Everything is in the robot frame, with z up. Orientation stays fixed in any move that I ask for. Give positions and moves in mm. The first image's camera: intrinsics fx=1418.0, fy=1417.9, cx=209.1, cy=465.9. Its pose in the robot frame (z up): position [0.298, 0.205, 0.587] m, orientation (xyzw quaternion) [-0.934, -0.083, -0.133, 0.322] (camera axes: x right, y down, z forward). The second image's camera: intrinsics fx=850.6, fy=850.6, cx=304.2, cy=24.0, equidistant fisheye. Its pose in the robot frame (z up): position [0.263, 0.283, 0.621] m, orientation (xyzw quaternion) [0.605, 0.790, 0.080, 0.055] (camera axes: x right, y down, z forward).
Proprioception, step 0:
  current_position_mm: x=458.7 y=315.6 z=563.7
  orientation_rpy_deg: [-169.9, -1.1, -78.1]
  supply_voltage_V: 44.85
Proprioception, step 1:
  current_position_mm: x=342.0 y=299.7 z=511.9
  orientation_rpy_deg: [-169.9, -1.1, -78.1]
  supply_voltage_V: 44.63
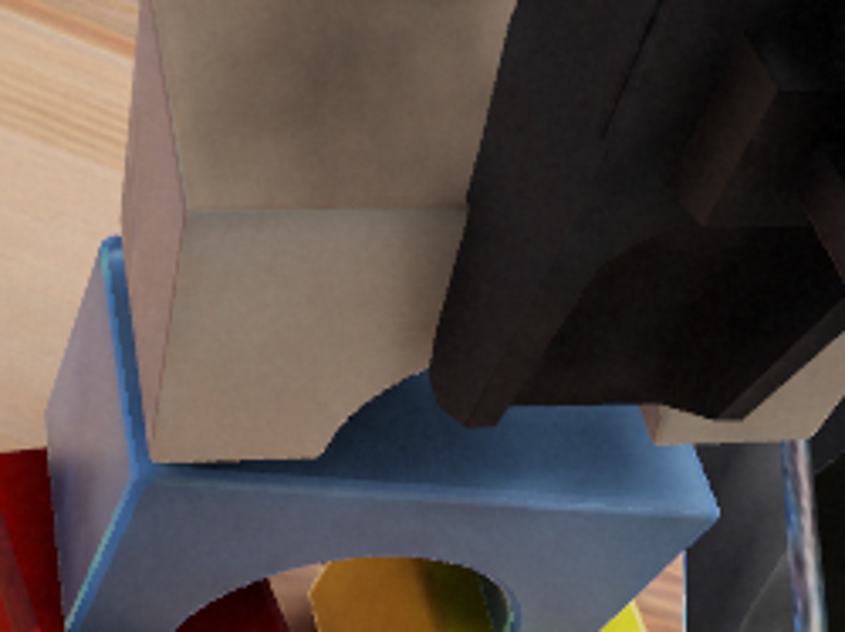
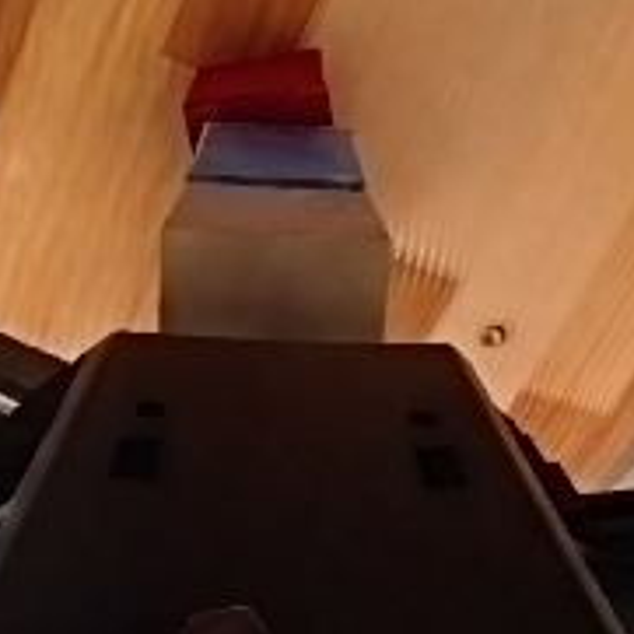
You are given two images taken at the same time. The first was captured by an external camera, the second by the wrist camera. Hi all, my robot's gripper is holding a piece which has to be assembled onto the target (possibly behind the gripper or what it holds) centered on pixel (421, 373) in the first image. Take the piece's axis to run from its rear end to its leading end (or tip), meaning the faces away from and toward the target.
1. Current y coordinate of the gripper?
299.7 mm
